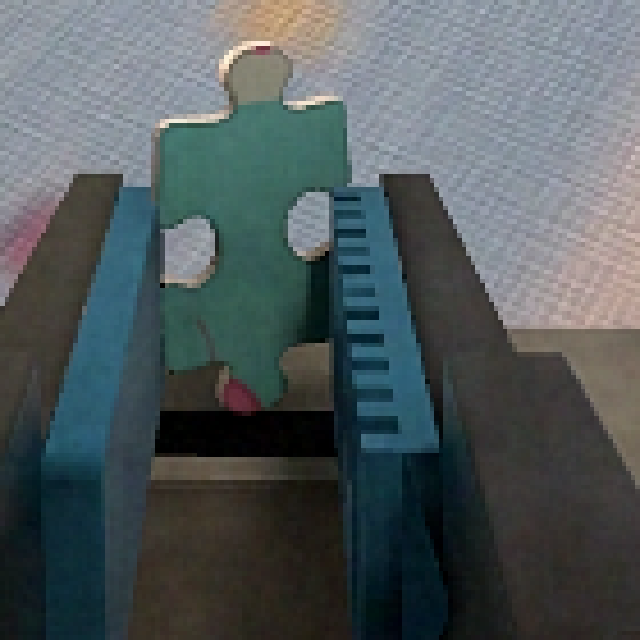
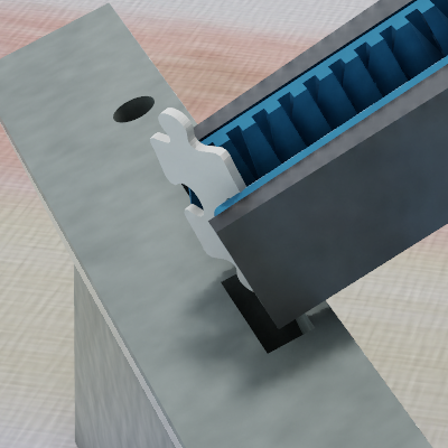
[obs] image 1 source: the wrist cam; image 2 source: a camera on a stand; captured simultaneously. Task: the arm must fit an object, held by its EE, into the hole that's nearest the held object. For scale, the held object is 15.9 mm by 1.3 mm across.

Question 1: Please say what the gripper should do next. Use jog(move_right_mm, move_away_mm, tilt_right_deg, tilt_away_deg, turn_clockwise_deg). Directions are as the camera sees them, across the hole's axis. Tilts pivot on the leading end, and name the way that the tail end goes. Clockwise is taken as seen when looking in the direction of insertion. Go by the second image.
jog(-0.1, -0.4, 0, 0, 25)
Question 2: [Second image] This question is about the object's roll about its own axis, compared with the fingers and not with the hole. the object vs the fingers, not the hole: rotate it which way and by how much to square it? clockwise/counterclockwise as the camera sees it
clockwise, 25°
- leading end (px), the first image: (251, 409)
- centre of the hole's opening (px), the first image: (247, 433)
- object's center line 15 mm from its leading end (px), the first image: (251, 227)
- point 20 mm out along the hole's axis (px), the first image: (245, 191)
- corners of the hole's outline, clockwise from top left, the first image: (111, 409), (385, 412), (390, 458), (103, 455)
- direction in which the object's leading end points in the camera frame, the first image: [0.01, 0.97, 0.25]
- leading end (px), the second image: (260, 290)
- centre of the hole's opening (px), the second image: (266, 304)
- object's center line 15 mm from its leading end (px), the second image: (215, 200)
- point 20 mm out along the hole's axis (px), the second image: (208, 183)
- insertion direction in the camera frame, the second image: [0.35, 0.79, 0.50]
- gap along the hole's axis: 2.1 mm
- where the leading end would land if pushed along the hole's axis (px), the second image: (266, 303)
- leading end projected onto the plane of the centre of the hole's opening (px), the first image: (252, 434)
